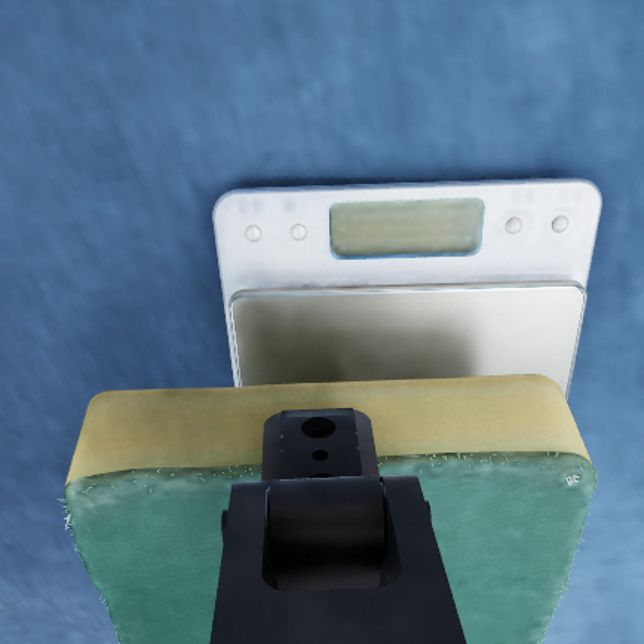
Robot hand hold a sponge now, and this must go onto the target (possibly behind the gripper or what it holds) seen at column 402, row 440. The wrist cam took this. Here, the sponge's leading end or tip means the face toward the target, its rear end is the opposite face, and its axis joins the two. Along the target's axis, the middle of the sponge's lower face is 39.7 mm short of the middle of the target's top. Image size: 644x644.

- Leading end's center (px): (332, 496)
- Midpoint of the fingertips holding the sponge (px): (321, 536)
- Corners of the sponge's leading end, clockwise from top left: (82, 389), (571, 370), (518, 575), (145, 594)
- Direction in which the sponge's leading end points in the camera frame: [-0.05, -0.64, 0.77]
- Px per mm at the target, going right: 3.2
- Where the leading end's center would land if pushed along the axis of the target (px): (333, 419)
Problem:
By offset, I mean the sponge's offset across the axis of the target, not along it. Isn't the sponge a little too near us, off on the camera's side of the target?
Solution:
Yes
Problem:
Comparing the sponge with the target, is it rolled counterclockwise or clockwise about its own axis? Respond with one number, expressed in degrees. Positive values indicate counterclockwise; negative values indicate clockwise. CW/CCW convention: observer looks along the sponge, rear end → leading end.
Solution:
-1.1
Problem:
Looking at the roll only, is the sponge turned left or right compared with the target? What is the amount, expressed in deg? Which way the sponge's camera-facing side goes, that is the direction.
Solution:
Right, 1.1°
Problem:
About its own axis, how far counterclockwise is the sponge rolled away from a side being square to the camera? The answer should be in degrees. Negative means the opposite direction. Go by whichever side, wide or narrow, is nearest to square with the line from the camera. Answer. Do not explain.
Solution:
-2.6
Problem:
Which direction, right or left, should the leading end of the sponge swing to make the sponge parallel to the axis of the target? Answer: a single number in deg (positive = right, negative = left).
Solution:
3.2
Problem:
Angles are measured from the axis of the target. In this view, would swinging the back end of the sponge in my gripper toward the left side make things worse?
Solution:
No
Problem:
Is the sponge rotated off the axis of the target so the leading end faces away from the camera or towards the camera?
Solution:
Towards
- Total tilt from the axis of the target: 6.6°
